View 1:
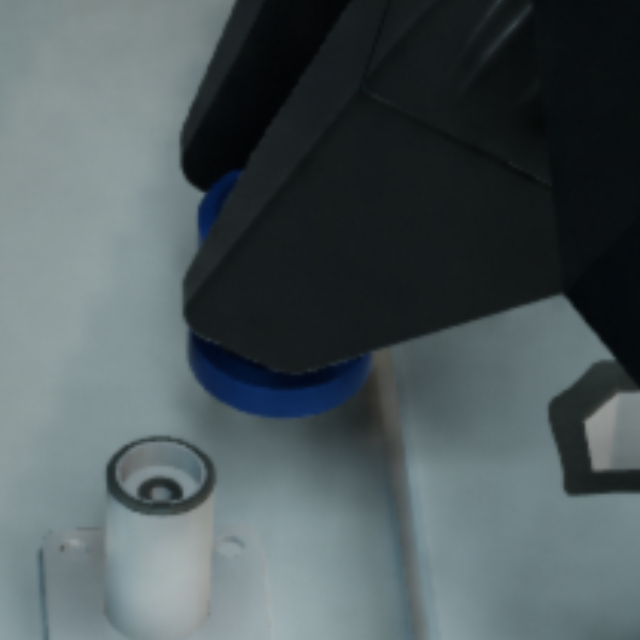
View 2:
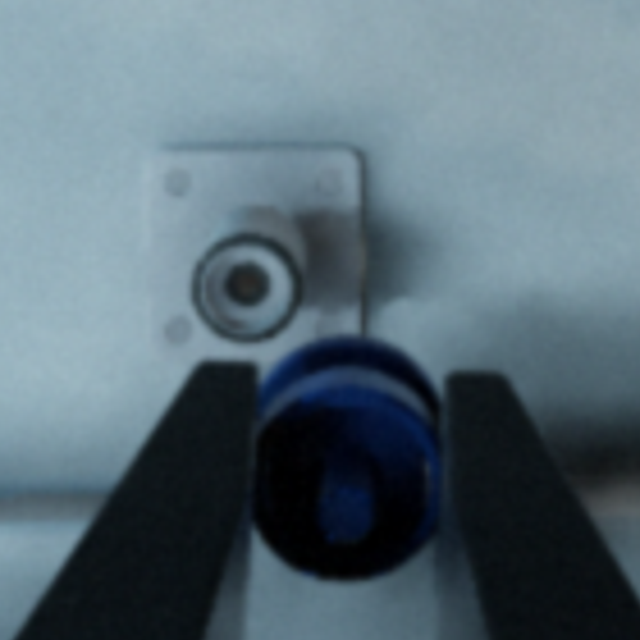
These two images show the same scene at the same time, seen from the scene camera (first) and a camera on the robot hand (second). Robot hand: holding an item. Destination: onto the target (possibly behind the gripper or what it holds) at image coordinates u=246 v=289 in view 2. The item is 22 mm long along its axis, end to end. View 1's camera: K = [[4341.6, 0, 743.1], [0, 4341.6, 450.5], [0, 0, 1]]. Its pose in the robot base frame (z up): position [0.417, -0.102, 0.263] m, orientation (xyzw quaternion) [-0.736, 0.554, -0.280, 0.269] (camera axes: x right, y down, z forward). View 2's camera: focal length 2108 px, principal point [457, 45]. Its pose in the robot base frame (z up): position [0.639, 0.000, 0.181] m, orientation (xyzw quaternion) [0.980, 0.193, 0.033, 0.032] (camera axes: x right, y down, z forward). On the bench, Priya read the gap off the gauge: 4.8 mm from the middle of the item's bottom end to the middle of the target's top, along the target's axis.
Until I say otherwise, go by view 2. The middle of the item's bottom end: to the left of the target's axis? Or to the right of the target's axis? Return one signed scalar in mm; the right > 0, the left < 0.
7

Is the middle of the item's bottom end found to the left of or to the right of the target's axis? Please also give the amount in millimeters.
Right, 7 mm

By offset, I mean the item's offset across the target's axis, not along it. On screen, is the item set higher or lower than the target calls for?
lower

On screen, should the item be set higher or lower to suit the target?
higher

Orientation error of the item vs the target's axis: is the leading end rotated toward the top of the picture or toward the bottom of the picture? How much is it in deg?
0°
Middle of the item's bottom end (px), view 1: [279, 357]
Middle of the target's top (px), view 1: [160, 472]
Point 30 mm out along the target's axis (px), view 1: [169, 180]
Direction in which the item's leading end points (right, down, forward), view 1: [-0.11, 0.71, 0.70]
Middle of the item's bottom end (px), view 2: [346, 429]
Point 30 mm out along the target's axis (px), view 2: [223, 383]
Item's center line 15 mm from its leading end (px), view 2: [347, 486]
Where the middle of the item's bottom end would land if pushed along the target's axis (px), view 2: [346, 413]
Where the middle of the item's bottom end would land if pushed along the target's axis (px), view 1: [277, 401]
